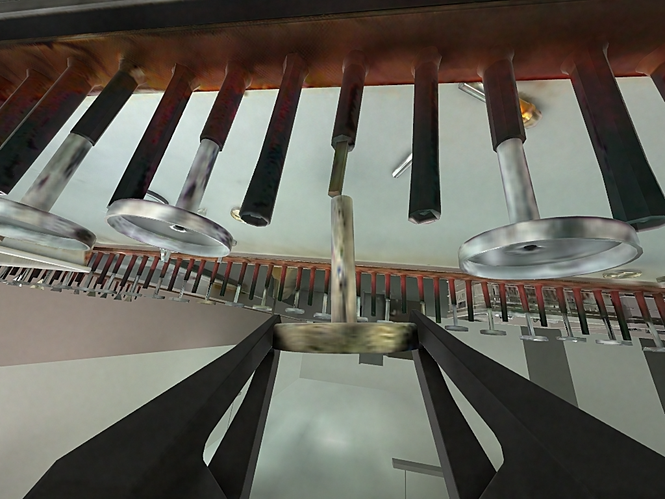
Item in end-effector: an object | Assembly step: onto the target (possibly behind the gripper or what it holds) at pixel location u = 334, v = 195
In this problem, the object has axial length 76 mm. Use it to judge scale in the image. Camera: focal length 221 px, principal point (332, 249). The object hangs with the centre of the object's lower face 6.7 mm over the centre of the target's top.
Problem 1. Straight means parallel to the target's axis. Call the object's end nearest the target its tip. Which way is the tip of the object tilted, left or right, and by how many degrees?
Left, 6 degrees

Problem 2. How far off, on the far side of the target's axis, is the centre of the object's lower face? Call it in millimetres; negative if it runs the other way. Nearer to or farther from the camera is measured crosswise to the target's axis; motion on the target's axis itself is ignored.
-5.3

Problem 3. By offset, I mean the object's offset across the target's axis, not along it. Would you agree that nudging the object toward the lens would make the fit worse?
Yes

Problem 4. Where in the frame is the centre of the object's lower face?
(341, 201)

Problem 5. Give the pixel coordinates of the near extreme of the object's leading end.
(342, 195)

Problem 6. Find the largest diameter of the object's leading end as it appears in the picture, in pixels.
22

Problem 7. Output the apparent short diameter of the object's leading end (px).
12

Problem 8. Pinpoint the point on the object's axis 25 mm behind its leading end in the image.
(342, 241)

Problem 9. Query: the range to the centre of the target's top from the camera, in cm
13.8 cm

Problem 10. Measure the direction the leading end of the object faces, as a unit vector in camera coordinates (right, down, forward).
[0.00, -0.95, 0.33]

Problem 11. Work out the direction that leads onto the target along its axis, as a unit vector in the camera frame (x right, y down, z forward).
[0.11, -0.93, 0.34]

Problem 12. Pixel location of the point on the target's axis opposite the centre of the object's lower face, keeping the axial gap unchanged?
(333, 205)

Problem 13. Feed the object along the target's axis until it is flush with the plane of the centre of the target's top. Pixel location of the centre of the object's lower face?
(342, 191)
